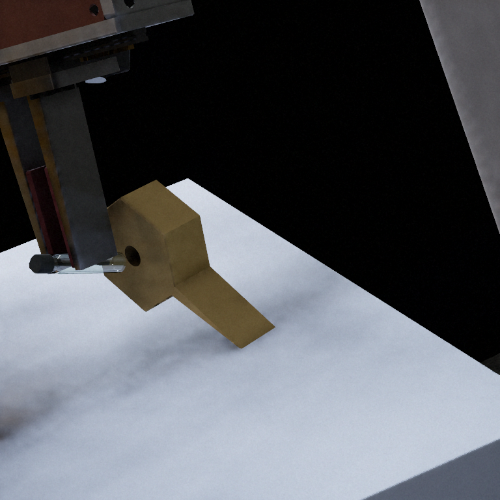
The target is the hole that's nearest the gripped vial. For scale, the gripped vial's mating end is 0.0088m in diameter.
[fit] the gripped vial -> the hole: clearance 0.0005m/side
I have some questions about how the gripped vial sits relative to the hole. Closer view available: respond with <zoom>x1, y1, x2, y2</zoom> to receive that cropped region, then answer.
<zoom>50, 210, 150, 310</zoom>
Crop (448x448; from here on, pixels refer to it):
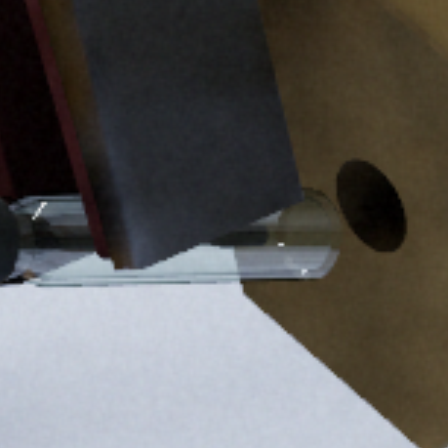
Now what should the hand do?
Swing the gripped vial's rear end 19 deg toward the bottom of the picture and 14 deg away from the viewer, pivoting on its leading end. Shift the gripped vial 1 mm away from the viewer. Then push it straight in.
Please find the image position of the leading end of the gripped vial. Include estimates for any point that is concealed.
[313, 234]
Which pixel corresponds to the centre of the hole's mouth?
[371, 206]
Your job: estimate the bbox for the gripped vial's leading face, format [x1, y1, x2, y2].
[281, 188, 346, 280]
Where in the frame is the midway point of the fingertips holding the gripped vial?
[144, 233]
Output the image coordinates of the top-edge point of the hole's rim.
[346, 161]
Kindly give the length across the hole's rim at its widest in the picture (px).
101
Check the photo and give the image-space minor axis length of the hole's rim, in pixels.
58
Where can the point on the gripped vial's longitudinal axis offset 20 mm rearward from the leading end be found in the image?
[159, 237]
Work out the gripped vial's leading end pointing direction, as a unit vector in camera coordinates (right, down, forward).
[0.64, -0.01, 0.77]
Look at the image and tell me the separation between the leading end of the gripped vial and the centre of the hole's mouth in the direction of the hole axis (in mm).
8
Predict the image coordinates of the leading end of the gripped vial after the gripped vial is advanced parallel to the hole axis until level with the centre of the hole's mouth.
[374, 201]
